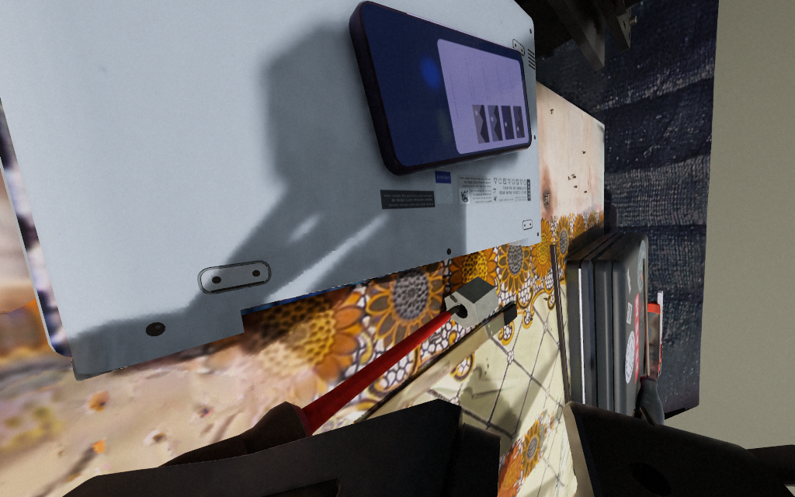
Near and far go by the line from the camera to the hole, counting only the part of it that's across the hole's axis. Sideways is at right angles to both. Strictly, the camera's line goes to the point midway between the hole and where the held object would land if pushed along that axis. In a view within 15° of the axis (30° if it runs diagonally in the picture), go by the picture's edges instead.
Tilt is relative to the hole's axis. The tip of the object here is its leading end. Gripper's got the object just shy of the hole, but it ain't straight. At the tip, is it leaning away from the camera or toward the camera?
Away
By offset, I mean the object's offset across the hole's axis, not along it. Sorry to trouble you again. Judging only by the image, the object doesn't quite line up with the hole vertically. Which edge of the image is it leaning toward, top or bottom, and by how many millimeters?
Top, 3 mm
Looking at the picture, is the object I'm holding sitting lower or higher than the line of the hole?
higher
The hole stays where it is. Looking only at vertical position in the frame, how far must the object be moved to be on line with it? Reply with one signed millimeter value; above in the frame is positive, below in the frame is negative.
-3 mm
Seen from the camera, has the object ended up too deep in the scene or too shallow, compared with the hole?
Too shallow
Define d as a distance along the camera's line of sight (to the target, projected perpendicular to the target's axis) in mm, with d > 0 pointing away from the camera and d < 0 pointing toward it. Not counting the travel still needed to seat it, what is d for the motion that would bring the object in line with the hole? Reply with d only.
2
